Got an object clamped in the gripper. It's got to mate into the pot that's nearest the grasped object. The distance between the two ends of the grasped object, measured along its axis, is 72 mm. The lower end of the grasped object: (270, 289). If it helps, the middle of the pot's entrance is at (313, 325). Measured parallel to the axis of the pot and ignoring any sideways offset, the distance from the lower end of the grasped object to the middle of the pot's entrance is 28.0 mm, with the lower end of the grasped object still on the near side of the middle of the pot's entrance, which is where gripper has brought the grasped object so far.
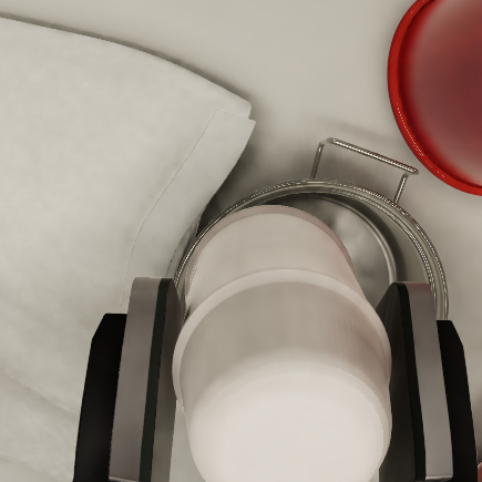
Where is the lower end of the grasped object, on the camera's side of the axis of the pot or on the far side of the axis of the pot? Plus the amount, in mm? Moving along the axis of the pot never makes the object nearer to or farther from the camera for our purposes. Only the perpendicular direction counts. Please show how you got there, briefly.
Leading end at (270, 289), pot at (313, 325)
Gap along the axis ≈ 28.0 mm
Pushed straight in, it lands at (266, 262)
Its miss has a component of 73.9 px towards the camera
Scale that way ≈ 2.84 px/mm
Offset = 73.9 / 2.84 = 26.0 mm
=> 26.0 mm to the camera's side

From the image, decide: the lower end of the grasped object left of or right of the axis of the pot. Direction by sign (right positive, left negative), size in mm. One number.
-9.8

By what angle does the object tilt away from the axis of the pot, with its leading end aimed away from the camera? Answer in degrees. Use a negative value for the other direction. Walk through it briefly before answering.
If it were straight, the object would be seen about 19° from end-on
It's seen about 18° from end-on
Its tail end leans 19 - 18 = 1° towards the camera, so its leading end points away from the camera
=> 1

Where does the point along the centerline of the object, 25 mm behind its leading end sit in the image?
(275, 324)

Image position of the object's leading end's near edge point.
(247, 207)

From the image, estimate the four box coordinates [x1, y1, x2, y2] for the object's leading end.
[185, 204, 354, 365]

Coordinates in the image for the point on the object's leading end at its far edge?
(290, 363)

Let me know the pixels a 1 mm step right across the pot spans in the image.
2.9

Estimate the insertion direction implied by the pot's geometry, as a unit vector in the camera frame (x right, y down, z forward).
[0.06, -0.37, 0.93]

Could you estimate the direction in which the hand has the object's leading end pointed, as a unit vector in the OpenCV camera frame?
[0.06, -0.36, 0.93]

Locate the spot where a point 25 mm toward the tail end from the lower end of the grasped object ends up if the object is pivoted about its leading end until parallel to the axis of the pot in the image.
(276, 326)
